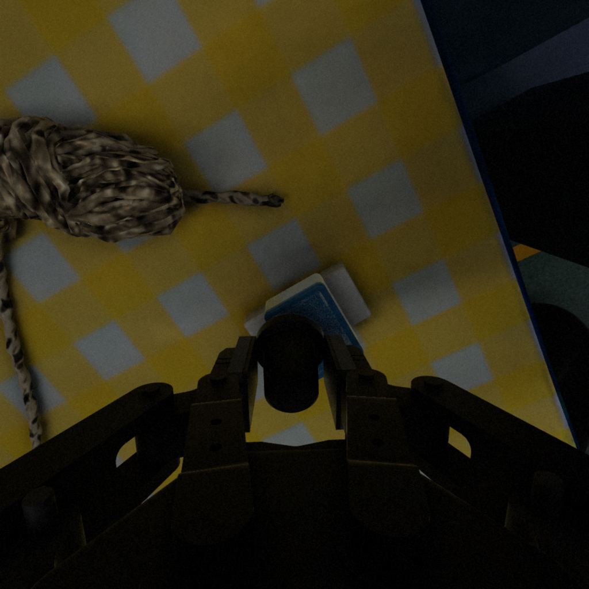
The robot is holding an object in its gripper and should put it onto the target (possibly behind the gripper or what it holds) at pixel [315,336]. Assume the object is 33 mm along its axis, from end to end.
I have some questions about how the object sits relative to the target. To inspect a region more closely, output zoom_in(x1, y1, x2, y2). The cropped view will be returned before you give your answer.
zoom_in(170, 220, 410, 460)
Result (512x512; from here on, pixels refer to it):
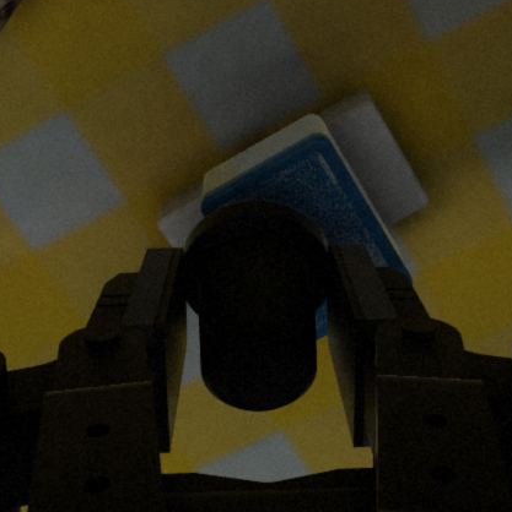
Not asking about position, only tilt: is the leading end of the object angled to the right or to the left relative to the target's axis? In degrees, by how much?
2° right
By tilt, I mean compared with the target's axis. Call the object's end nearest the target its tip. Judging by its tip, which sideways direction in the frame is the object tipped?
Right
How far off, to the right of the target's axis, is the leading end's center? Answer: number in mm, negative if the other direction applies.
-11.6
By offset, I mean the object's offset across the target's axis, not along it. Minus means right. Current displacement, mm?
11.6 mm
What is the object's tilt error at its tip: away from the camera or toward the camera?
The tip is off by 10° toward the camera.
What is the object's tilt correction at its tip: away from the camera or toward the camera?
The tip needs 10° away from the camera.
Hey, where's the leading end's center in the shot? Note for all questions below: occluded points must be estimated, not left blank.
(256, 259)
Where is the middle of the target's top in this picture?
(309, 248)
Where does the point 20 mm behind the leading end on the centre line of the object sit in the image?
(258, 324)
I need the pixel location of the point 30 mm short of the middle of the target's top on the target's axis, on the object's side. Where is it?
(324, 323)
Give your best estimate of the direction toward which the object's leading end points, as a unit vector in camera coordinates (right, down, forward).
[-0.03, -0.50, 0.86]
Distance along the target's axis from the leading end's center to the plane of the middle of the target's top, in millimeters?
4.5 mm
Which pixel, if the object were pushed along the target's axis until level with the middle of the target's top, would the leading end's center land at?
(255, 249)
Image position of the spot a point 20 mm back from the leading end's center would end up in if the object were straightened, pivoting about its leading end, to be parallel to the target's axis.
(258, 309)
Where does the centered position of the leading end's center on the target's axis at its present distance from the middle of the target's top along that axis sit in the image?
(311, 257)
